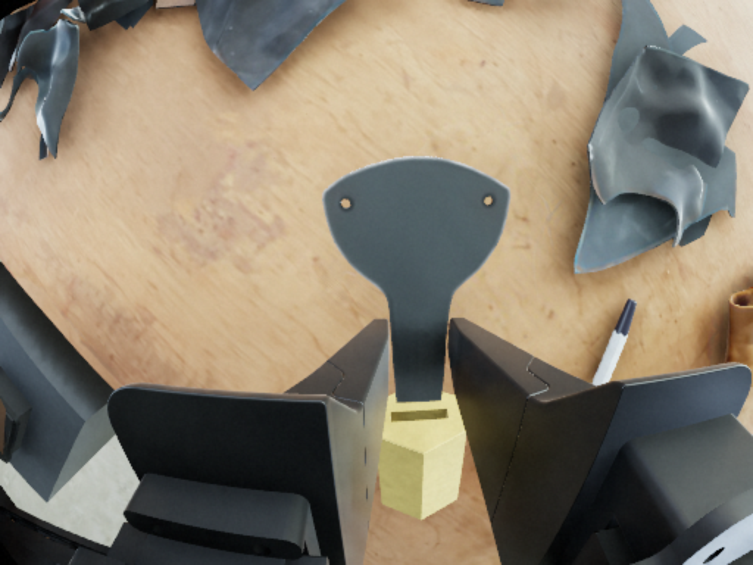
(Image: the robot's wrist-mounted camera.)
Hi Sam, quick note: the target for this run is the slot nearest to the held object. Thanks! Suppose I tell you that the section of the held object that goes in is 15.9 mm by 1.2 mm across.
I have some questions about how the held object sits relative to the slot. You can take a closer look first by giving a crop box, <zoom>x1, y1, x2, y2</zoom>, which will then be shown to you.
<zoom>330, 250, 580, 500</zoom>
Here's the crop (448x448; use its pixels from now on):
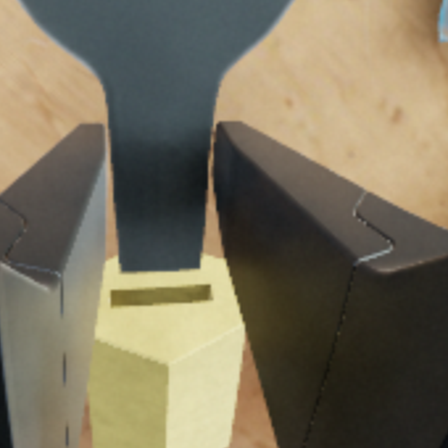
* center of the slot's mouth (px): [161, 295]
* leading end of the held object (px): [160, 270]
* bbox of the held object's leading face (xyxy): [119, 266, 200, 273]
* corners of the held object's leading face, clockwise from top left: [119, 269], [199, 266], [200, 270], [119, 273]
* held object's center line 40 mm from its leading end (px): [159, 57]
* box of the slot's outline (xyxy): [109, 283, 213, 307]
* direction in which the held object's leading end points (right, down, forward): [0.05, 0.94, 0.35]
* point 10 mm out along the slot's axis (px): [161, 257]
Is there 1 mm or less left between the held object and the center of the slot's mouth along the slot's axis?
no
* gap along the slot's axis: 11.0 mm
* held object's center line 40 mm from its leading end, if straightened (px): [158, 65]
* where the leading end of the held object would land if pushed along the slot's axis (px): [159, 313]
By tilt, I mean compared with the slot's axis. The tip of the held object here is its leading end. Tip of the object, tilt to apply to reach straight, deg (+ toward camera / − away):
-5°
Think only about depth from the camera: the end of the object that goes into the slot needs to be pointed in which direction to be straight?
Away from the camera
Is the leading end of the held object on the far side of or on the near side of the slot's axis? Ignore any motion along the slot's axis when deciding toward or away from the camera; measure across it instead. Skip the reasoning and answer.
near side
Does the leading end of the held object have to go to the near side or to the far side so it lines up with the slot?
far side
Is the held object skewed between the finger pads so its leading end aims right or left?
right
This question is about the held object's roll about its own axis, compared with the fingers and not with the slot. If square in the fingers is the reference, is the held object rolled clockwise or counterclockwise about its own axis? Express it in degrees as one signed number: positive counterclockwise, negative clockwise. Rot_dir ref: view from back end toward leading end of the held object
-1
